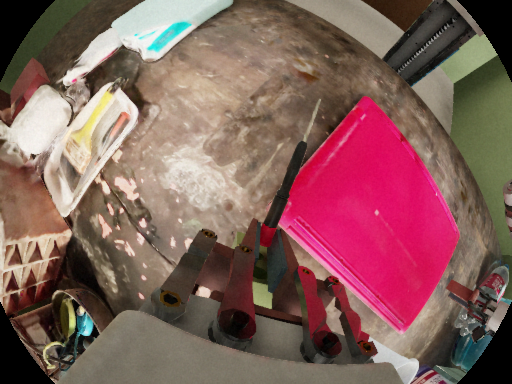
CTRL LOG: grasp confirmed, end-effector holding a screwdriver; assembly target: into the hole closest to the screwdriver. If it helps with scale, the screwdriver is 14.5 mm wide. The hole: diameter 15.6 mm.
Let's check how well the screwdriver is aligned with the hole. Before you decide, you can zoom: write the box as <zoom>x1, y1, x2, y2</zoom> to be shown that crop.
<zoom>210, 170, 330, 290</zoom>
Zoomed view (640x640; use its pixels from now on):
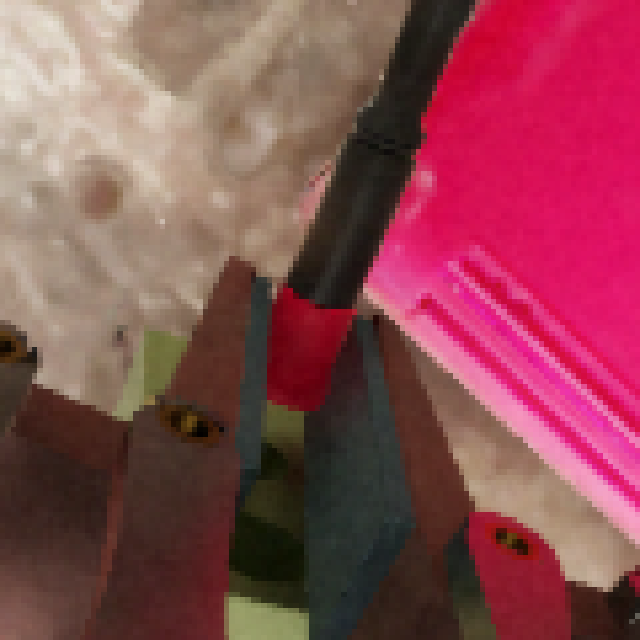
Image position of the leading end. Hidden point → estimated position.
(278, 387)
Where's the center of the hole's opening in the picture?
(240, 451)
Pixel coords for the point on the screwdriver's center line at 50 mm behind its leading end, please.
(411, 76)
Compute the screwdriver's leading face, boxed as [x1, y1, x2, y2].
[233, 363, 323, 413]
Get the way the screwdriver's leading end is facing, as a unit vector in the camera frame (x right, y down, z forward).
[-0.37, 0.92, 0.12]
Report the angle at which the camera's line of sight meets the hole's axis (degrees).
65 degrees
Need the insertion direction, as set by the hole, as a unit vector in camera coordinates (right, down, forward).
[-0.35, 0.93, 0.13]
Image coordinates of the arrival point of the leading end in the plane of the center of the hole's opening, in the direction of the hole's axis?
(253, 448)
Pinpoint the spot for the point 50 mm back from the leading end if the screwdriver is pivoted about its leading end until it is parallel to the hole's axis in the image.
(404, 73)
